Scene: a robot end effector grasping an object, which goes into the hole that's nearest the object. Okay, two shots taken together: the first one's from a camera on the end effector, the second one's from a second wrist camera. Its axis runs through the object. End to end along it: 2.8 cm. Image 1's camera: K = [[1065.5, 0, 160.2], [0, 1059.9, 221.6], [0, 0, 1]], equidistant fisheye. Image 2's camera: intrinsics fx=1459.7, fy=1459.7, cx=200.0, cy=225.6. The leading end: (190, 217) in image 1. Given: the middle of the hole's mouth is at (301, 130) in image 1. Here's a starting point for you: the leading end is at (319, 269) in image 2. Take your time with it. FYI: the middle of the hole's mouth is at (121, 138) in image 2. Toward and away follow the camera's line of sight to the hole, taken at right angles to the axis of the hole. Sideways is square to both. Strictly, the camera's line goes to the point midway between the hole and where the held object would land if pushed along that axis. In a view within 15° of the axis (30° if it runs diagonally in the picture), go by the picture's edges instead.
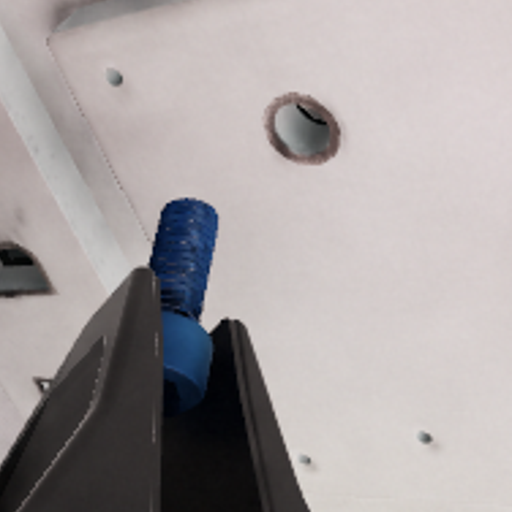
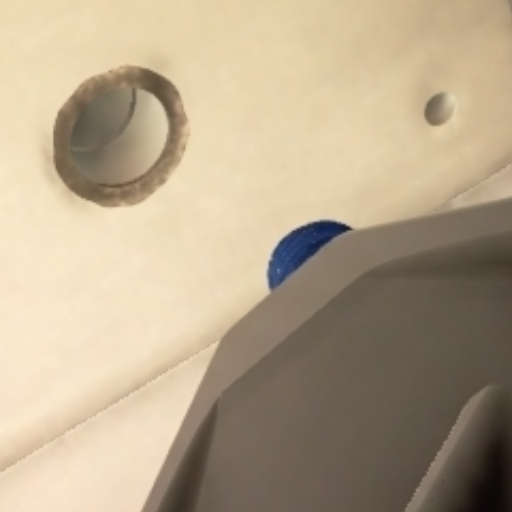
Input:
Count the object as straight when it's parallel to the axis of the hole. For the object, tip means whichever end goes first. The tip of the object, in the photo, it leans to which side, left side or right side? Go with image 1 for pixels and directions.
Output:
left
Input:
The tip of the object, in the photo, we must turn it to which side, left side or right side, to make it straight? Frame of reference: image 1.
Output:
right
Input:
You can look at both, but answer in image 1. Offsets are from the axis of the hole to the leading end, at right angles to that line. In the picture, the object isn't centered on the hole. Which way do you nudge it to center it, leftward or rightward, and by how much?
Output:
Rightward, 5.7 mm
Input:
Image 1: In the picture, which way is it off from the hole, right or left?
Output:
left
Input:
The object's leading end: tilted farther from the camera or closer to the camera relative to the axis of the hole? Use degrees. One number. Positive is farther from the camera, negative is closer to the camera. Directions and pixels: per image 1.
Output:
-1.0
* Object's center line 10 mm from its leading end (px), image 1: (177, 274)
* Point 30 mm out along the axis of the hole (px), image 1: (219, 250)
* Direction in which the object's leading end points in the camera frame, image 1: [0.18, -0.75, 0.63]
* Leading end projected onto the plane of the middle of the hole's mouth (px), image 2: (184, 139)
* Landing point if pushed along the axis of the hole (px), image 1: (265, 116)
